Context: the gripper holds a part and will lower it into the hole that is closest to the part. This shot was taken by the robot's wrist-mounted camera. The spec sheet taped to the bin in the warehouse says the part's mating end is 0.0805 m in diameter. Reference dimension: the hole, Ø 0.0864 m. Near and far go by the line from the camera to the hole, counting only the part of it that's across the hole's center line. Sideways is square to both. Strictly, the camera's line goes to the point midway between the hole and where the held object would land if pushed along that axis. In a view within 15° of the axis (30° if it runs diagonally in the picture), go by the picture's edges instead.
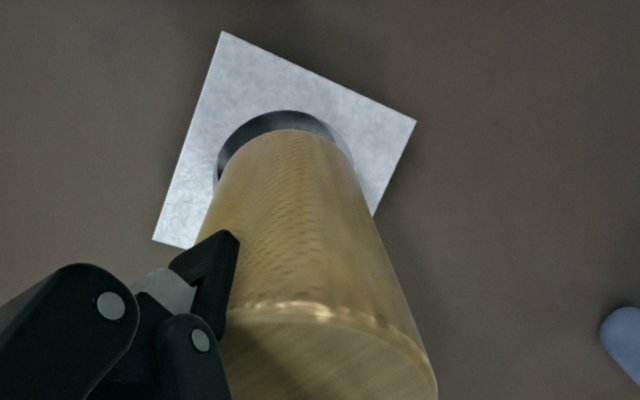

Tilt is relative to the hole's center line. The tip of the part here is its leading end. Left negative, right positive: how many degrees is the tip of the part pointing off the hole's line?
10°
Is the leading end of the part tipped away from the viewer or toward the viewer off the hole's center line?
Toward
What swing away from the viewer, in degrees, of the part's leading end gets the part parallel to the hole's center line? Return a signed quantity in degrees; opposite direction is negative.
8
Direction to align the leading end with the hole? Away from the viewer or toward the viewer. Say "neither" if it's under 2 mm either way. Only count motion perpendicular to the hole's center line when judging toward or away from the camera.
Toward
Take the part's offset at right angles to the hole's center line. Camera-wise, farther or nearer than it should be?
Farther
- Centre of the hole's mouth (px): (286, 184)
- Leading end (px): (290, 196)
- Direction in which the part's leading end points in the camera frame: [-0.07, -0.47, 0.88]
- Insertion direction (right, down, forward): [-0.19, -0.29, 0.94]
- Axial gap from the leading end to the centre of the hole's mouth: 10.3 mm
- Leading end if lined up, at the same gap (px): (288, 188)
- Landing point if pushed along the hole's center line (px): (288, 191)
